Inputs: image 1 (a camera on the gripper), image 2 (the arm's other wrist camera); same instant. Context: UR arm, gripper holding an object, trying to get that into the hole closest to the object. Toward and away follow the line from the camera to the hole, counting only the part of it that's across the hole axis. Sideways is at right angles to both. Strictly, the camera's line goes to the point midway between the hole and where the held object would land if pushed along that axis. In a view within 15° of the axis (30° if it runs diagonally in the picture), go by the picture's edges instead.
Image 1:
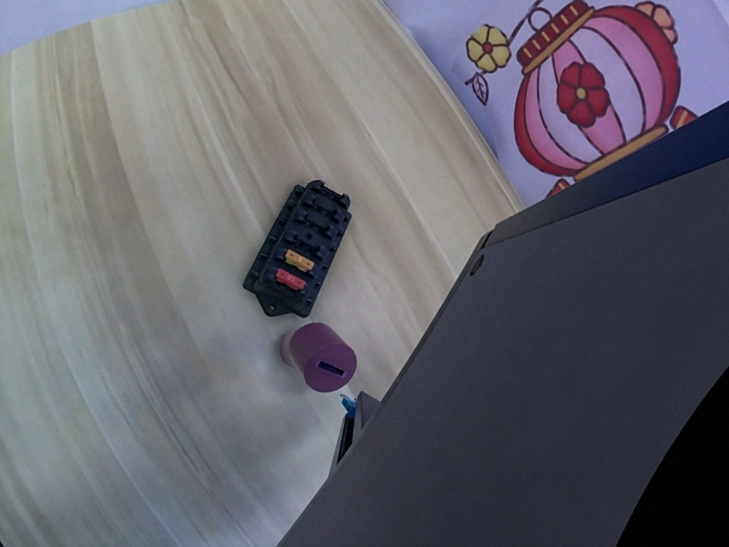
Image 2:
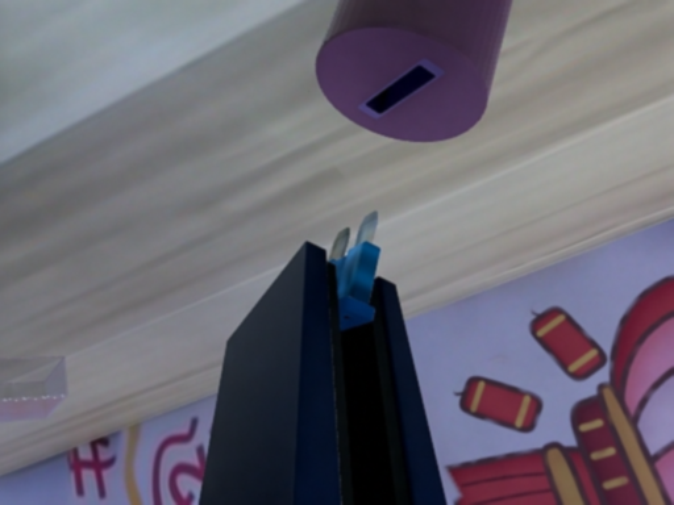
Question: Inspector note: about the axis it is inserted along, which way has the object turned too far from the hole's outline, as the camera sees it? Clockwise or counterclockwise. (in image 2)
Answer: counterclockwise
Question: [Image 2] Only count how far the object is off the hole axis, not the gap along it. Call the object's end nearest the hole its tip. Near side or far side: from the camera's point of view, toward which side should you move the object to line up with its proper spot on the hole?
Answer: Far side
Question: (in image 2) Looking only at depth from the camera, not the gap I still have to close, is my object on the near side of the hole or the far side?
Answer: It's on the near side.
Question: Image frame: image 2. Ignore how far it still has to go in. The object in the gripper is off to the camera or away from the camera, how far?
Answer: To the camera, 2.5 mm.
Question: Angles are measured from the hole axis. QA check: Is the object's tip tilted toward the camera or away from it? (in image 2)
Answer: The tip is tilted 2° away from the camera.
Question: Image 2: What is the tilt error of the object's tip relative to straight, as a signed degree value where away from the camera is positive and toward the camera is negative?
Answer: +2°
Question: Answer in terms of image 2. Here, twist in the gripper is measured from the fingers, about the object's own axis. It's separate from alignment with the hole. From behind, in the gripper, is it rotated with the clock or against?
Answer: against
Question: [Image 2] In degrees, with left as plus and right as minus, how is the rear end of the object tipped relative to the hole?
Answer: -2°
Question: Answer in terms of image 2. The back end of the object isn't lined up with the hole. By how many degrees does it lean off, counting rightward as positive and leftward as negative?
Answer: +2°
